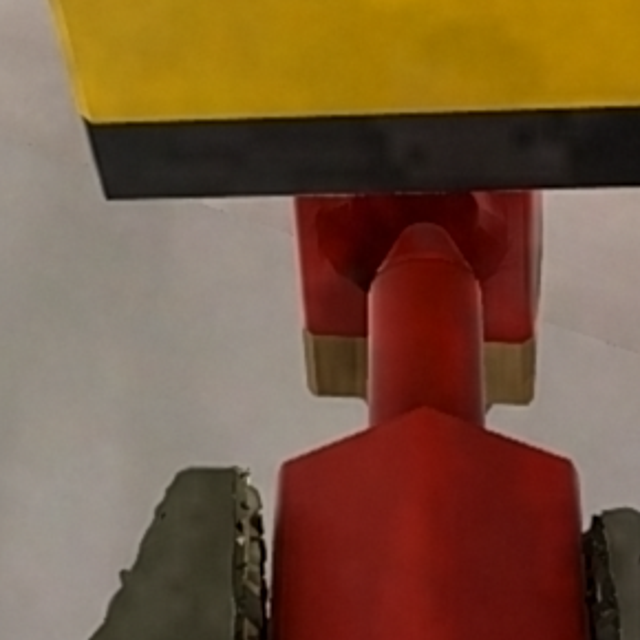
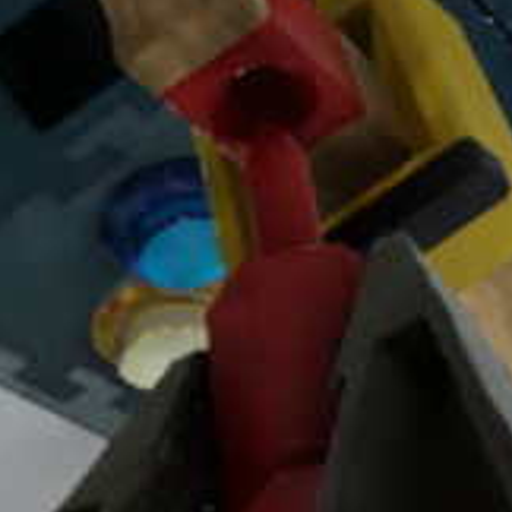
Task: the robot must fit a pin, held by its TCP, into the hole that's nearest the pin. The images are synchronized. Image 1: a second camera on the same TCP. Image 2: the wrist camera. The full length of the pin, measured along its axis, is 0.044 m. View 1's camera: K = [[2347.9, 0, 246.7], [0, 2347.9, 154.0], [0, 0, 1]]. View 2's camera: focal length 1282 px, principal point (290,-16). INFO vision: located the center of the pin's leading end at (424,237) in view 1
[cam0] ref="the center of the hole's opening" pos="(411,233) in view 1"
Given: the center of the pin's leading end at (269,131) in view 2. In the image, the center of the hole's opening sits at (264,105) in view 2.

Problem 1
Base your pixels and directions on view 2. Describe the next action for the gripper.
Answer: Tilt the pin's tail end 5 degrees to the right, pivoting on its leading end. Move the pin 2 mm nearer to the camera. Then push it straight in.
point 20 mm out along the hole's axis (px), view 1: (384,465)
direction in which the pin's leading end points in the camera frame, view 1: [0.05, -0.68, 0.73]
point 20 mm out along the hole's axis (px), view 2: (303,242)
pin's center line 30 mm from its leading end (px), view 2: (309,365)
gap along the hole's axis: 2 mm
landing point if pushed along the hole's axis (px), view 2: (265,118)
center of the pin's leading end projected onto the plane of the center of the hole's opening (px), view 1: (426,213)
